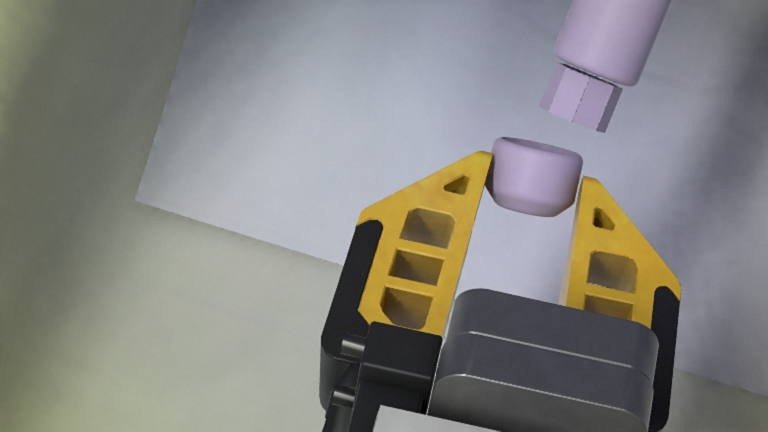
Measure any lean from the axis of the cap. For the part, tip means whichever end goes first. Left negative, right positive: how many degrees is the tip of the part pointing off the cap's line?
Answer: -9.7°

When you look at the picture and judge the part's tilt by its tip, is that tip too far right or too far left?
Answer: The tip is too far left.

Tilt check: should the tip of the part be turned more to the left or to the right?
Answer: right

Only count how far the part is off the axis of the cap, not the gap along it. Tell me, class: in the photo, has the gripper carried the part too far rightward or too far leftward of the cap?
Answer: It has carried it too far rightward.

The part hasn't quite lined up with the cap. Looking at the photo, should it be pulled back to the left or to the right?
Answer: It should be pulled back to the left.

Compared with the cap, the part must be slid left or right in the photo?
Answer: Left

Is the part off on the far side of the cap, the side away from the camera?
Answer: Yes

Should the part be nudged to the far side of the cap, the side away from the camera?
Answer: No

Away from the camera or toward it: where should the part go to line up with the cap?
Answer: Toward it
